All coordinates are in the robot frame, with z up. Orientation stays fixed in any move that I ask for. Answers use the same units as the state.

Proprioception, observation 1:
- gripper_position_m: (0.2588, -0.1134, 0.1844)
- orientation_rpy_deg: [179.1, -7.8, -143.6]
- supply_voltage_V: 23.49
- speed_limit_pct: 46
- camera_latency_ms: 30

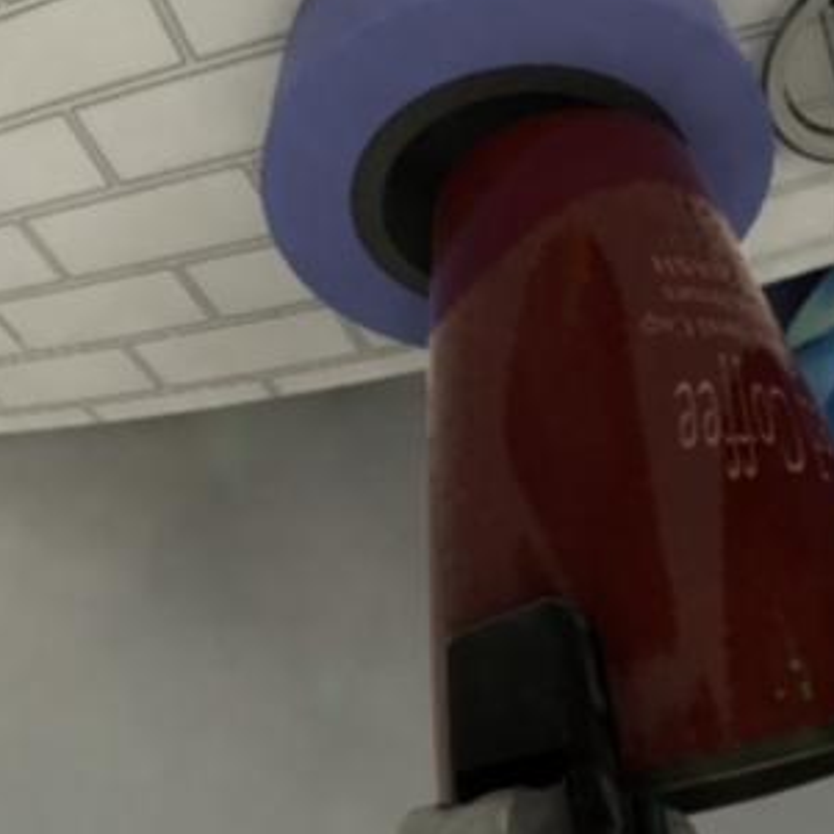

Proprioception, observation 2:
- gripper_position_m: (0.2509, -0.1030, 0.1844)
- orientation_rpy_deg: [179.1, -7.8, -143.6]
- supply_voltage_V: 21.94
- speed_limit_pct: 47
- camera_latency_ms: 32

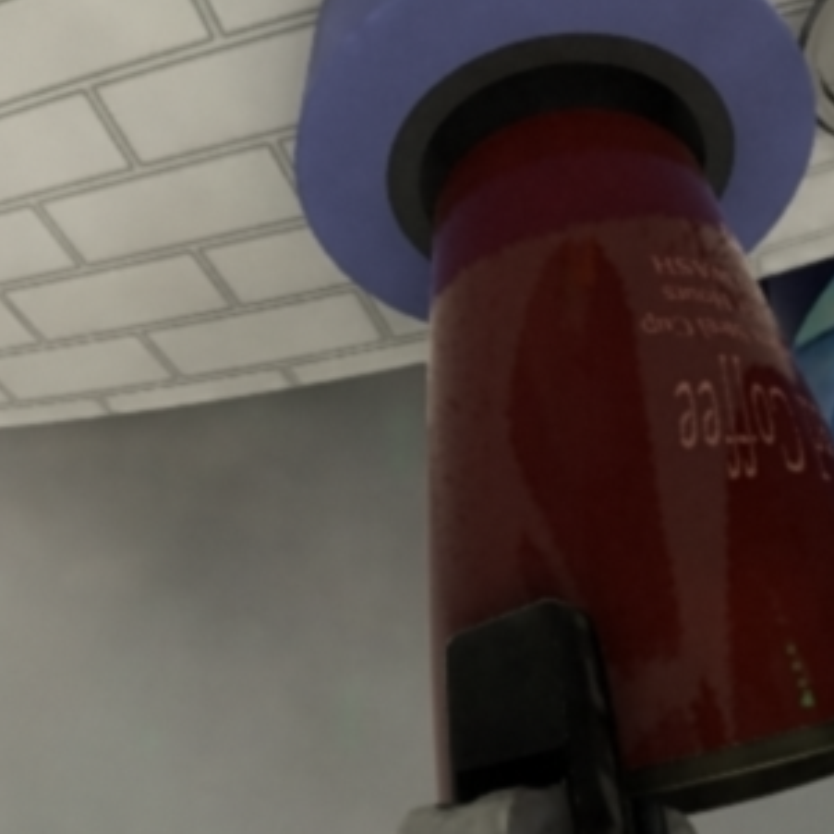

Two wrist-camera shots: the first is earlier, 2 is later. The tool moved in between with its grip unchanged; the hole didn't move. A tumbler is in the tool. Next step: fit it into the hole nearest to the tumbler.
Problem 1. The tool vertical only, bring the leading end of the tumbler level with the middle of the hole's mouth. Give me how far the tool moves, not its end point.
(0.0000, 0.0000, -0.0057)
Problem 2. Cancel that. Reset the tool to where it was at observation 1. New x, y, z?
(0.2588, -0.1134, 0.1844)
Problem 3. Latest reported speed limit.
47%
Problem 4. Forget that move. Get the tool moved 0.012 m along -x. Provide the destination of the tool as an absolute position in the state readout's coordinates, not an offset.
(0.2389, -0.1030, 0.1844)
